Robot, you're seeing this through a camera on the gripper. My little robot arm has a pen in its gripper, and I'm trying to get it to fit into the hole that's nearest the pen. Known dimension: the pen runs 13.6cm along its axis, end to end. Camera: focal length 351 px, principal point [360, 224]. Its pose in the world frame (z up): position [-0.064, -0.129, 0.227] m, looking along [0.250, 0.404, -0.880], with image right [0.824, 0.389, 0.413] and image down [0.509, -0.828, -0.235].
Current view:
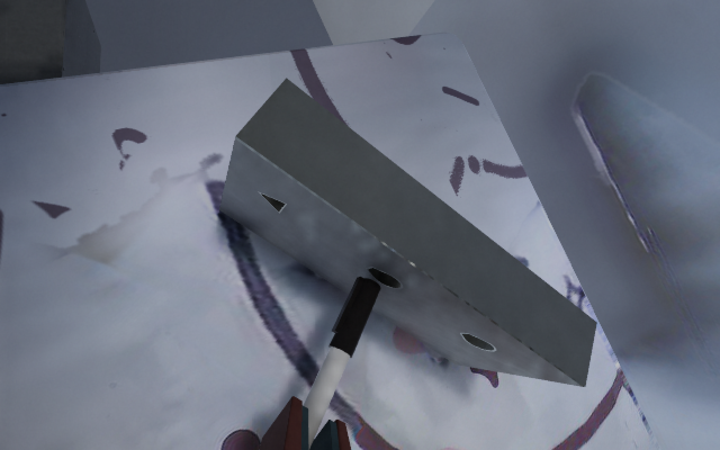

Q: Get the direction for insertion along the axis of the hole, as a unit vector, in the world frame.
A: [0.07, 1.00, 0.00]

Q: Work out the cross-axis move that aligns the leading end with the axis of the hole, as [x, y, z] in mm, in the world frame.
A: [4.1, -0.3, 3.9]

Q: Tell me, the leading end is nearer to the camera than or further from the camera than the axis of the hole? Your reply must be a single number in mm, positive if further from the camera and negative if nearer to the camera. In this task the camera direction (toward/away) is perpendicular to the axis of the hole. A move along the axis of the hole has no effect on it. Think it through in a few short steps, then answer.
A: Leading end at [369, 281], hole at [384, 278]
Gap along the axis ≈ 4.0 mm
Pushed straight in, it lands at [373, 274]
Its miss has a component of 1.5 px further from the camera
Scale that way ≈ 0.7 px/mm
Offset = 1.5 / 0.7 = 2.1 mm
=> +2.1

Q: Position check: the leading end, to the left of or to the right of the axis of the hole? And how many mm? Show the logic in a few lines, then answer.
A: Leading end at [369, 281], hole at [384, 278]
Gap along the axis ≈ 4.0 mm
Pushed straight in, it lands at [373, 274]
Its miss has a component of 11.3 px to the left
Scale that way ≈ 2.15 px/mm
Offset = 11.3 / 2.15 = 5.3 mm
=> left, 5.3 mm

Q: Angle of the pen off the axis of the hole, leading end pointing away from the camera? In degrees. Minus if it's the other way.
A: +4

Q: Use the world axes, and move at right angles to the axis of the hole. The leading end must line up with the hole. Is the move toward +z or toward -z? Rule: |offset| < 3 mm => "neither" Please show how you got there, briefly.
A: Move to the right ≈ 5.3 mm, along [0.93, -0.07, 0.36]
Move further from the camera ≈ -2.2 mm, along [0.36, -0.03, -0.93]
z: 5.3 × 0.36 + -2.2 × -0.93 = 4.0 mm
=> +z

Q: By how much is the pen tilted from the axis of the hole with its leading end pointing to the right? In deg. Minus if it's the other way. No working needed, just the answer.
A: -2

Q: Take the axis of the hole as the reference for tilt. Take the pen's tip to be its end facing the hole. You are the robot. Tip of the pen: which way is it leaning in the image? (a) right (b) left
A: b

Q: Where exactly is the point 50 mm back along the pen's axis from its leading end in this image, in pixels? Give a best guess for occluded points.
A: [320, 388]

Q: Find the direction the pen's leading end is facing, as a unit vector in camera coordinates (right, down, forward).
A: [0.41, -0.77, 0.49]
